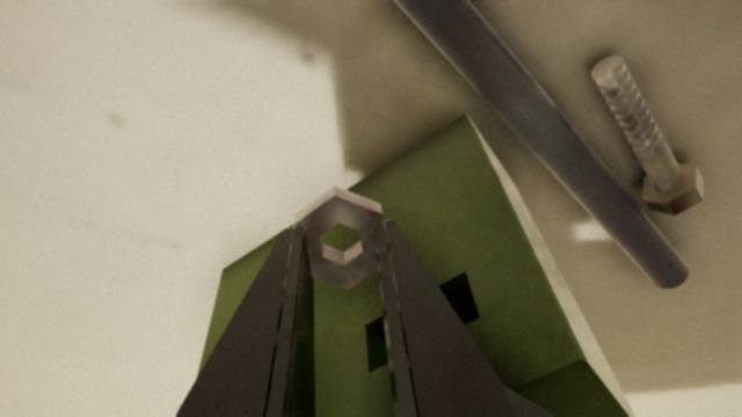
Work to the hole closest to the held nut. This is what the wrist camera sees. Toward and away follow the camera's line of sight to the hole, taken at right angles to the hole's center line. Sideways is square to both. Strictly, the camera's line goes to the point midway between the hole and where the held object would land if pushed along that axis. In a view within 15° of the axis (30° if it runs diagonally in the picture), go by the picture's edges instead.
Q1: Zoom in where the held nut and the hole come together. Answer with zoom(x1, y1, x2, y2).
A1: zoom(290, 137, 570, 417)
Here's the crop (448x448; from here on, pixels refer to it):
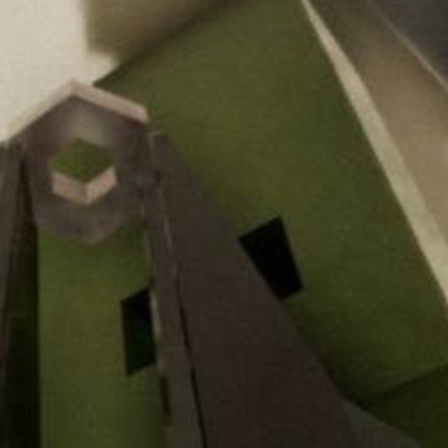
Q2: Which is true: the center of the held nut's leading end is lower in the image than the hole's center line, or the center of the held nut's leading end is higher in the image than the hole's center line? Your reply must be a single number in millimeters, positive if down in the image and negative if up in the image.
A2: -0.3
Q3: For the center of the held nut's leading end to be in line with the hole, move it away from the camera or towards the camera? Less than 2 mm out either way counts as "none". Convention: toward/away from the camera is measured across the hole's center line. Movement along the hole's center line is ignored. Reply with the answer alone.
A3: Towards
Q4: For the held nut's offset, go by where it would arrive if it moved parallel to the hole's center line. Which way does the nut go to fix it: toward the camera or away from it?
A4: Toward the camera, 2.8 mm.
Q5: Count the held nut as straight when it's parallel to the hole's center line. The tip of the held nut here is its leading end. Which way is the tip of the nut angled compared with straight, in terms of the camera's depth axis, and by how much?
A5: Toward the camera, 13°
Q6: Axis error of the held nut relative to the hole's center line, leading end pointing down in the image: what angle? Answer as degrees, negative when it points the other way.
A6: +6
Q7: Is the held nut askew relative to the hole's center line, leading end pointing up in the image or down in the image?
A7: Down
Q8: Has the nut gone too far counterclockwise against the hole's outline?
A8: Yes
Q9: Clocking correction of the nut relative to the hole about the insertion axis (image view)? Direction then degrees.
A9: CW 10 deg
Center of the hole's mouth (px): [204, 295]
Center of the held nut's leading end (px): [123, 211]
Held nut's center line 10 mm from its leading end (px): [44, 116]
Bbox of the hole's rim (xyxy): [120, 215, 303, 377]
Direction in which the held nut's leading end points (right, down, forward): [0.59, 0.75, 0.29]
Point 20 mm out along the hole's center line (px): [50, 146]
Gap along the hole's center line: 9.7 mm
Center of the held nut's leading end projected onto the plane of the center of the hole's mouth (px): [190, 276]
